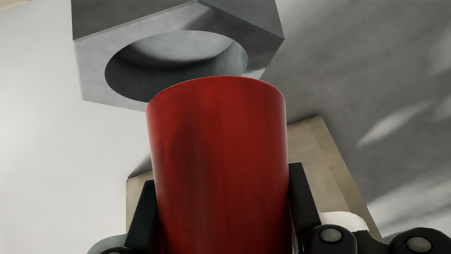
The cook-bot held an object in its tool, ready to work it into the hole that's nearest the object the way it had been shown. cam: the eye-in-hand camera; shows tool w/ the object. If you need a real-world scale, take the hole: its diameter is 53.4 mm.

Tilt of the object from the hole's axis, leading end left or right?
Right
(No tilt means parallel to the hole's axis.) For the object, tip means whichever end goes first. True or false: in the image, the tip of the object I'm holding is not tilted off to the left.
True
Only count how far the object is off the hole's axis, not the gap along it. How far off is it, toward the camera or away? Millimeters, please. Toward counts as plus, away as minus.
+7.8 mm
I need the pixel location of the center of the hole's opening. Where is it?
[178, 72]
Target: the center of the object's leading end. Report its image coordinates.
[215, 106]
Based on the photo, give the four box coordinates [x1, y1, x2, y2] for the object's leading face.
[146, 73, 283, 131]
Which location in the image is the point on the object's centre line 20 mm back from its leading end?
[220, 162]
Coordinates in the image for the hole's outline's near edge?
[168, 31]
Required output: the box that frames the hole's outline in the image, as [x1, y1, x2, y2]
[104, 30, 247, 103]
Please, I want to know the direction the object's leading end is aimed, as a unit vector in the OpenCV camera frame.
[-0.09, -0.93, 0.36]
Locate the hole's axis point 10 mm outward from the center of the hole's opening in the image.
[181, 96]
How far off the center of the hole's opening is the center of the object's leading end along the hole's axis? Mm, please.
19.8 mm
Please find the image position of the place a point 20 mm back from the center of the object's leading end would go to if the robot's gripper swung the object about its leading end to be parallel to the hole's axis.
[225, 162]
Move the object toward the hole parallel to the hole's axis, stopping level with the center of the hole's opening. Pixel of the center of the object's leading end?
[206, 57]
